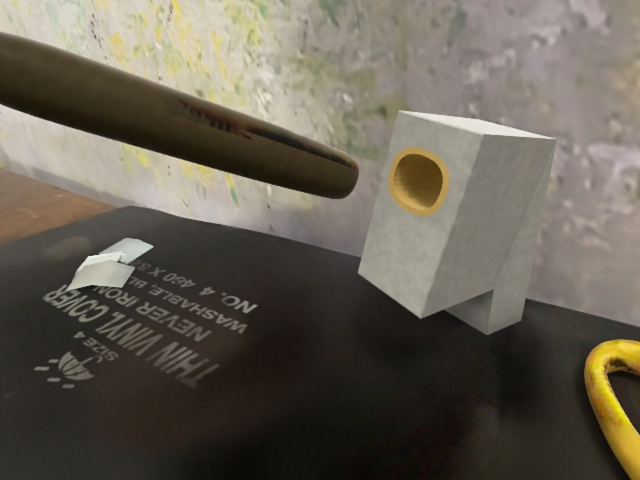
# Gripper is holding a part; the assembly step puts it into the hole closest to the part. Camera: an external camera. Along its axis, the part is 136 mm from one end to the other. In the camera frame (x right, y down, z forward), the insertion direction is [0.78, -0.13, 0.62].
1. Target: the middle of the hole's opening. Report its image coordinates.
(416, 181)
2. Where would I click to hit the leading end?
(345, 177)
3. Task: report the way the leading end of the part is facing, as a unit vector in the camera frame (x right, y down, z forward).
[0.73, 0.11, 0.68]
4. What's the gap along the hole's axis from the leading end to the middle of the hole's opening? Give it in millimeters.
26.7 mm
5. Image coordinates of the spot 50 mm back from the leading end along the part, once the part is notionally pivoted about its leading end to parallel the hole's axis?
(115, 187)
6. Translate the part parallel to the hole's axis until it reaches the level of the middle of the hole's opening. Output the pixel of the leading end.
(415, 174)
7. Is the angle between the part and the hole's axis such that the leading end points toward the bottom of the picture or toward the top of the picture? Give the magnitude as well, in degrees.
Down, 14 degrees
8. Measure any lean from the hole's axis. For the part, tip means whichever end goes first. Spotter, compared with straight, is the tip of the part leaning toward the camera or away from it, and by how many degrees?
Away from the camera, 4°
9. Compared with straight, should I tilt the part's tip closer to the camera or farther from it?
Closer to the camera.
